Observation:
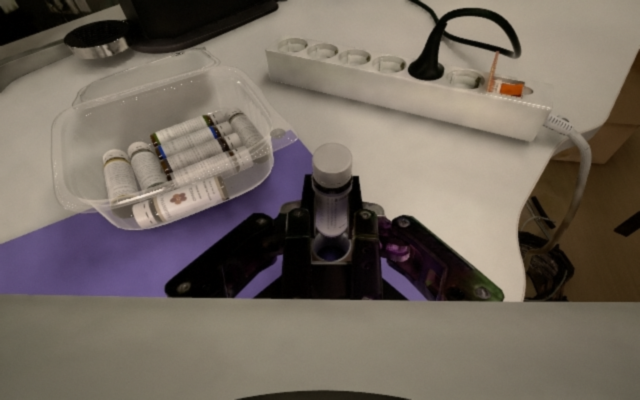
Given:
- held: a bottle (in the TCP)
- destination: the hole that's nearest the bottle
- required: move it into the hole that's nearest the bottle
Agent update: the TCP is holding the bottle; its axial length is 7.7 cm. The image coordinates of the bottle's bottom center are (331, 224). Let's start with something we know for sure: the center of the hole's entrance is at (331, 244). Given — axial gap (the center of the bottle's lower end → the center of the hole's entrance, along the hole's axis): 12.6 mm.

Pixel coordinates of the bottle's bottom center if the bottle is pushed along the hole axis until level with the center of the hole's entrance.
(331, 233)
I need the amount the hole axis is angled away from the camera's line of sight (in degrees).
31°
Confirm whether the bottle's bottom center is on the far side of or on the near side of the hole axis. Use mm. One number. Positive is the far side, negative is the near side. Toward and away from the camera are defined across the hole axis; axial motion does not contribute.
+9.5
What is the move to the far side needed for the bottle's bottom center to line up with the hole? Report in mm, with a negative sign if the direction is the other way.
-9.5
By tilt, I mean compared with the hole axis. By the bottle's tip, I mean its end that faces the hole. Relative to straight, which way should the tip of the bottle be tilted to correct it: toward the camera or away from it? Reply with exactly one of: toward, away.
toward
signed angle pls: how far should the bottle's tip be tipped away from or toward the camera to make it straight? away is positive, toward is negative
-7°
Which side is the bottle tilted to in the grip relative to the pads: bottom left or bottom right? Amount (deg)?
0°
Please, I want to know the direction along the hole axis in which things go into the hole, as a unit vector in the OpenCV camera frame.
[0.04, 0.62, 0.78]
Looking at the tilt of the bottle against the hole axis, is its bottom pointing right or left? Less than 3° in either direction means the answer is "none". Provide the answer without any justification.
none
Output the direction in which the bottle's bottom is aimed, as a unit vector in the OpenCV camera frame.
[0.03, 0.52, 0.85]
